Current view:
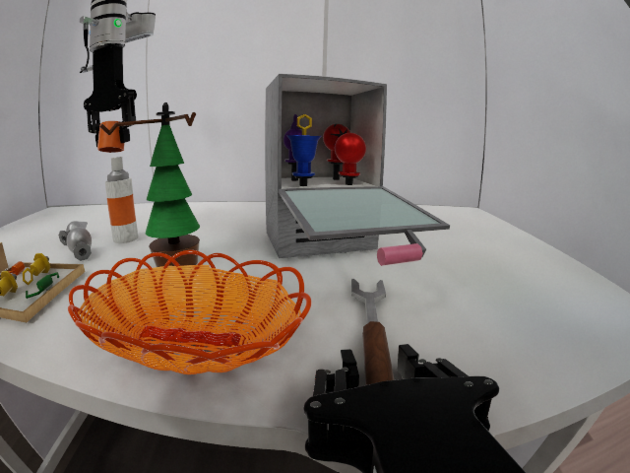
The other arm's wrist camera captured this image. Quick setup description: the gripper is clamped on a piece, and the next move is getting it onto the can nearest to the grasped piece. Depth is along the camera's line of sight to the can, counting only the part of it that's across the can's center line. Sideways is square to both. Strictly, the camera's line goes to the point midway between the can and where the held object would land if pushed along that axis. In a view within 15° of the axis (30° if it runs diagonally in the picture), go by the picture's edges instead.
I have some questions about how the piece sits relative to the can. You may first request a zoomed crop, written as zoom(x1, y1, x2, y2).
zoom(50, 90, 150, 190)
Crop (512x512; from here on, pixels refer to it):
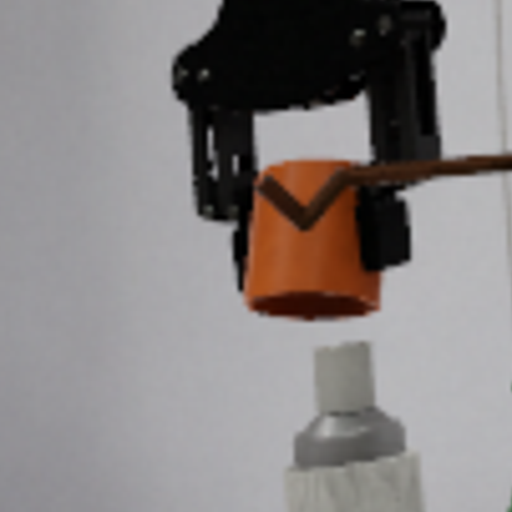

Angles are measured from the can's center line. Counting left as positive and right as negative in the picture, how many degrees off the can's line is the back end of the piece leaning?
-8°

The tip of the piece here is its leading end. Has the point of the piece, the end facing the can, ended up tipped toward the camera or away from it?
Toward the camera

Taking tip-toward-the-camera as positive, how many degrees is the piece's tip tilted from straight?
12 degrees

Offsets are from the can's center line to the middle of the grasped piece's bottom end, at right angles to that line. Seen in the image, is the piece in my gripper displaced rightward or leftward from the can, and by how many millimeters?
Leftward, 8.5 mm

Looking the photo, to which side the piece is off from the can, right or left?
Left

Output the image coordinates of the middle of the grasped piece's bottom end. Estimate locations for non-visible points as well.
(312, 306)

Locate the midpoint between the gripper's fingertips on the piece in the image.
(322, 267)

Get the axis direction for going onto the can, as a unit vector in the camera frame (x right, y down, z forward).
[-0.02, 0.95, 0.31]

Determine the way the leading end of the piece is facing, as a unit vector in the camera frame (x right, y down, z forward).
[-0.01, 1.00, 0.07]

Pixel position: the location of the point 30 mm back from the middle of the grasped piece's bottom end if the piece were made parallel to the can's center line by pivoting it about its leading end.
(308, 207)

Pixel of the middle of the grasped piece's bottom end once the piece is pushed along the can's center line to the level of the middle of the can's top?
(314, 347)
